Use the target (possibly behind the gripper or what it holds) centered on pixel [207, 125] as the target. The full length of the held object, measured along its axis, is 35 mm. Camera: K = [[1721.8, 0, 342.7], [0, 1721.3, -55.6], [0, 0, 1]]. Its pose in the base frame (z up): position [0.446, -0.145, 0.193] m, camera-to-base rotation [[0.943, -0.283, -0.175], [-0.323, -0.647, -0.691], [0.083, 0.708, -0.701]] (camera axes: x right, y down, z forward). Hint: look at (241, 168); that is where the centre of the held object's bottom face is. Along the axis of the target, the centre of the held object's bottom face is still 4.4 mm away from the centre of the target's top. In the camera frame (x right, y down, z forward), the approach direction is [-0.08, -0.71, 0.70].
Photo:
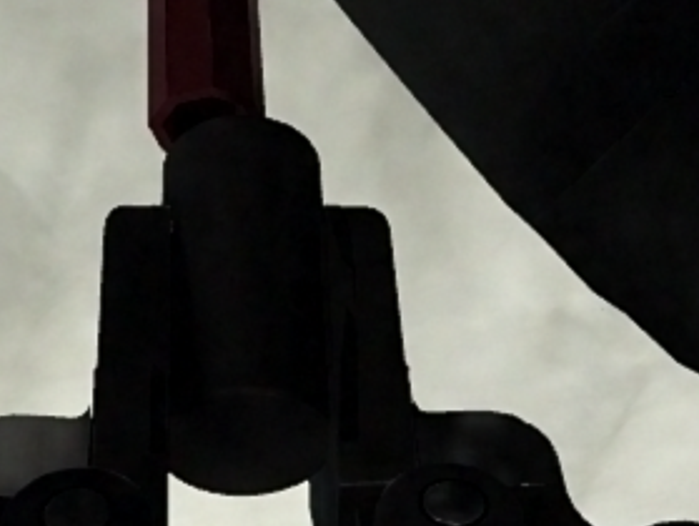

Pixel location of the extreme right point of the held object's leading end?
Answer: (320, 165)

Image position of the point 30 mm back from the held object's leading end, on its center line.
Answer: (246, 404)

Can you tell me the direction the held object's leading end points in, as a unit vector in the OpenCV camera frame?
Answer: [-0.06, -0.64, 0.77]

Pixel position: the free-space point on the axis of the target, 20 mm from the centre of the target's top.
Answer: (212, 282)

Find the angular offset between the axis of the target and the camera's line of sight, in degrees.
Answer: 51°

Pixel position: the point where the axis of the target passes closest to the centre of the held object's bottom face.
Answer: (208, 158)

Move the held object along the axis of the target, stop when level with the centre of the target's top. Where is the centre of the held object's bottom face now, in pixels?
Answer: (240, 136)

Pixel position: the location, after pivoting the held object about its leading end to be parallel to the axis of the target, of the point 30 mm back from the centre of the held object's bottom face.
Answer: (254, 422)

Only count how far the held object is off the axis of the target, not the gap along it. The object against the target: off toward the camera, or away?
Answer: away

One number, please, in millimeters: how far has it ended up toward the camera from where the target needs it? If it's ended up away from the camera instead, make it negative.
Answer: -2.1 mm

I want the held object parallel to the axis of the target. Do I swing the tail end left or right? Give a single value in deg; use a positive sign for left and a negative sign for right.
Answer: -1

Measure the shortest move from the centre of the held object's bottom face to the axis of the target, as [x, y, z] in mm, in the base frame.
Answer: [-2.5, 3.2, 0.0]

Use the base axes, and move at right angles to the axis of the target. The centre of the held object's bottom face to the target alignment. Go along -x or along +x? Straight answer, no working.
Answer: -x

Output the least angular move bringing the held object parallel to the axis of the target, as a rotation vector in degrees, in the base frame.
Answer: [6, -1, 0]

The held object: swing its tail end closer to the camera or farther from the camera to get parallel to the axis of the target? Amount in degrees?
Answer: farther, 6°

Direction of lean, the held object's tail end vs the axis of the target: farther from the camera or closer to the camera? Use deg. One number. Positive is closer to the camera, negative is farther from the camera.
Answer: 6
